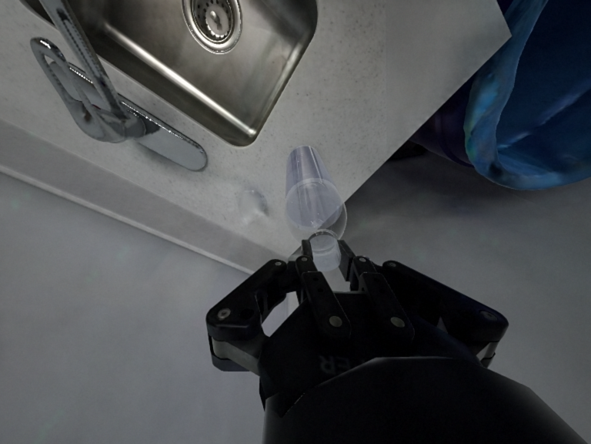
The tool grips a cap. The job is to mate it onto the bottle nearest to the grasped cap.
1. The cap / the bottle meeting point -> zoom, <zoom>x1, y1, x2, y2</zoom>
<zoom>260, 200, 360, 300</zoom>
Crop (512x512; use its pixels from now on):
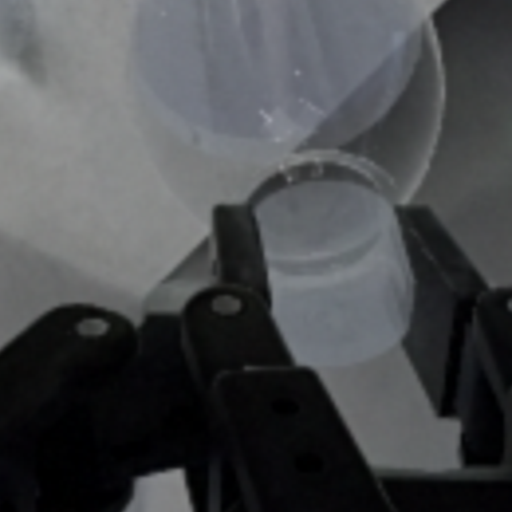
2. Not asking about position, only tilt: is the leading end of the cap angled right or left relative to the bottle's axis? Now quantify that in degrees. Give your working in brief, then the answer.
Leading end at (318, 240)
10 mm back along its center line: (326, 280)
If it were straight, that would be at (327, 279)
The difference has a component of 1.4 px left
At about 5.7 px/mm, that's 1.4 / 5.7 = 0.2 mm
Its back end leans asin(0.2 / 10) = 1° that way, so its leading end points right
Final answer: right, 1°
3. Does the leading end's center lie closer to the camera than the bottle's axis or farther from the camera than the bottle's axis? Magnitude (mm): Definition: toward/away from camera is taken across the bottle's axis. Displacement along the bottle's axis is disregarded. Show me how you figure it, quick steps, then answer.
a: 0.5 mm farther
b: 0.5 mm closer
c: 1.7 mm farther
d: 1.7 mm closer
Leading end at (318, 240), bottle at (314, 227)
Gap along the axis ≈ 1.9 mm
Pushed straight on, it lands at (317, 233)
Its miss has a component of 6.8 px farther from the camera
Scale that way ≈ 3.94 px/mm
Offset = 6.8 / 3.94 = 1.7 mm
Final answer: c
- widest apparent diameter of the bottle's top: 178 px
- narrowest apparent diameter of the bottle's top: 130 px
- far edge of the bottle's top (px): (328, 288)
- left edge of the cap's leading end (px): (240, 255)
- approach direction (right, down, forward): [-0.03, -0.57, 0.82]
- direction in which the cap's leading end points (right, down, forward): [-0.01, -0.59, 0.81]
